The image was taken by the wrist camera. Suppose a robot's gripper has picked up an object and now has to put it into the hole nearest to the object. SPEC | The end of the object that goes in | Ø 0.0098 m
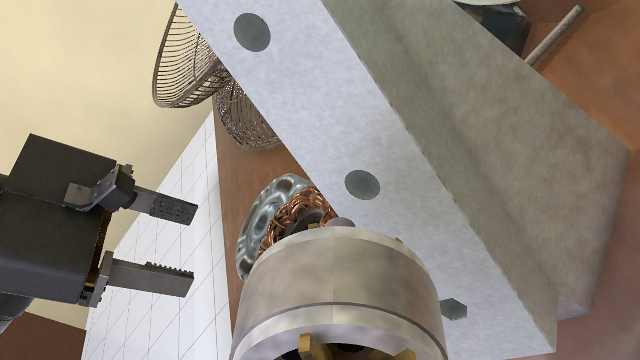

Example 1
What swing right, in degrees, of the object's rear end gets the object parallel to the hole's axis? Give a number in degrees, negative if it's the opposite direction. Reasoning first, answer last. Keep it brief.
Leading end at [340, 229]
30 mm back along its center line: [339, 304]
If it were straight, that would be at [305, 299]
The difference has a component of 32.1 px right
At about 3.72 px/mm, that's 32.1 / 3.72 = 8.6 mm
Its rear end leans asin(8.6 / 30) = 17° that way, so its leading end points left
Answer: -17

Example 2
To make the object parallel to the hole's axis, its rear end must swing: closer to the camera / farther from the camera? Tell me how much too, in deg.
farther, 6 deg

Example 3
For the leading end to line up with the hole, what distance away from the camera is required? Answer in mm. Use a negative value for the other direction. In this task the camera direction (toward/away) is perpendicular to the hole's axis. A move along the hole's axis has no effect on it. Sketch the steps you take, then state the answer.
Leading end at [340, 229], hole at [362, 185]
Gap along the axis ≈ 26.9 mm
Pushed straight in, it lands at [364, 179]
Its miss has a component of 6.1 px closer to the camera
Scale that way ≈ 2.22 px/mm
Offset = 6.1 / 2.22 = 2.7 mm
Answer: 2.7

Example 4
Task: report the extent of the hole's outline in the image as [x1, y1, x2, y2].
[344, 169, 380, 200]

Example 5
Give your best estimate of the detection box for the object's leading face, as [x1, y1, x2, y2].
[324, 216, 356, 241]

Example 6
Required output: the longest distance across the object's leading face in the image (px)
32 px

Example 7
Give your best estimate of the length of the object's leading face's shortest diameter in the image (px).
24 px

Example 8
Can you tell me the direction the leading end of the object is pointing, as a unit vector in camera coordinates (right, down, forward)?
[0.04, -0.60, 0.80]

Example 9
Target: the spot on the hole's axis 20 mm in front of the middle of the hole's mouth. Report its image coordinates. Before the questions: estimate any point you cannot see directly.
[344, 221]
